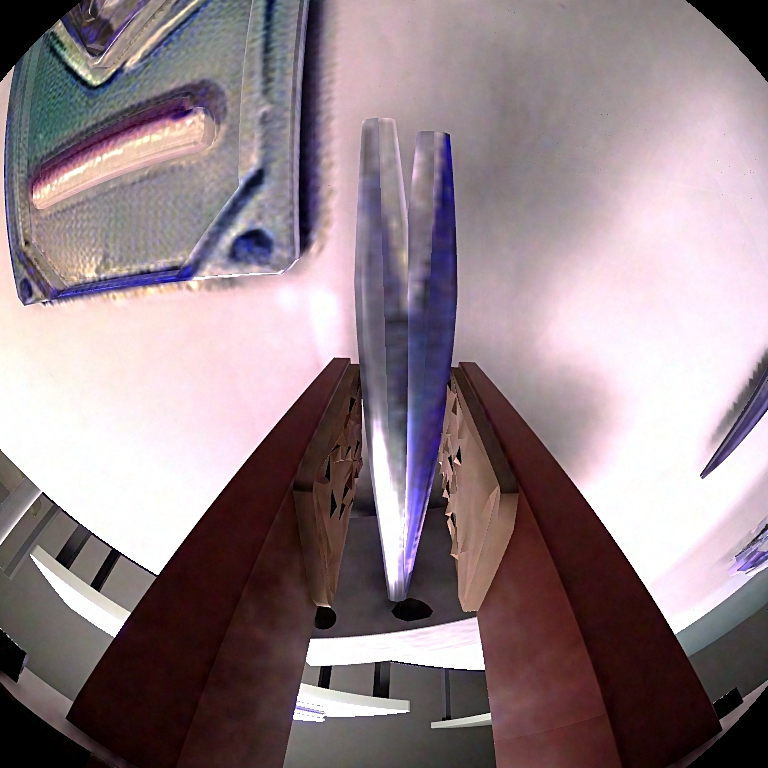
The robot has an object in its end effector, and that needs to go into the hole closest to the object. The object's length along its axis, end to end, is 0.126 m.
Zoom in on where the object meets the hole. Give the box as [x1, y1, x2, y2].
[370, 510, 480, 620]
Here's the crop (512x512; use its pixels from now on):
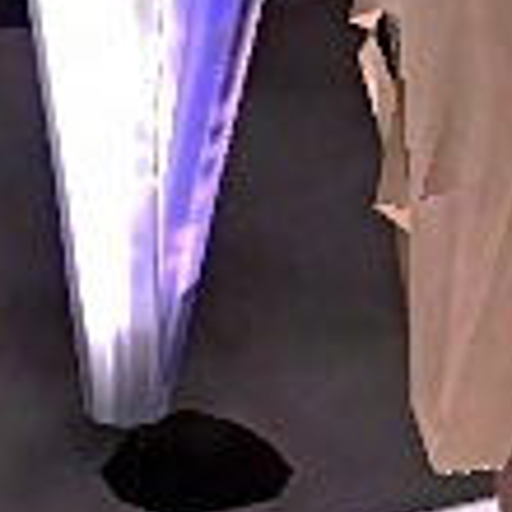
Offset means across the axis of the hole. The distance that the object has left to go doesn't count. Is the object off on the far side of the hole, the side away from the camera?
Yes
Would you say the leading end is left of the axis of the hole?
Yes
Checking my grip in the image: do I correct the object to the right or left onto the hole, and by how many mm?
Right, 5 mm
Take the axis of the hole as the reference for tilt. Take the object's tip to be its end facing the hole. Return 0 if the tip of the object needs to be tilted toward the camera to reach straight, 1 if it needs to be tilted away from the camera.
1
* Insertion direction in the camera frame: [0.01, 0.88, 0.48]
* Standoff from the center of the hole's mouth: 0 mm
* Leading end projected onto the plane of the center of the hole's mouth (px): [127, 410]
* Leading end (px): [127, 409]
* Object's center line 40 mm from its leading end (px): [140, 50]
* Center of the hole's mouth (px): [194, 461]
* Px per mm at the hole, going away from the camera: 12.2
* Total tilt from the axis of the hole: 4°
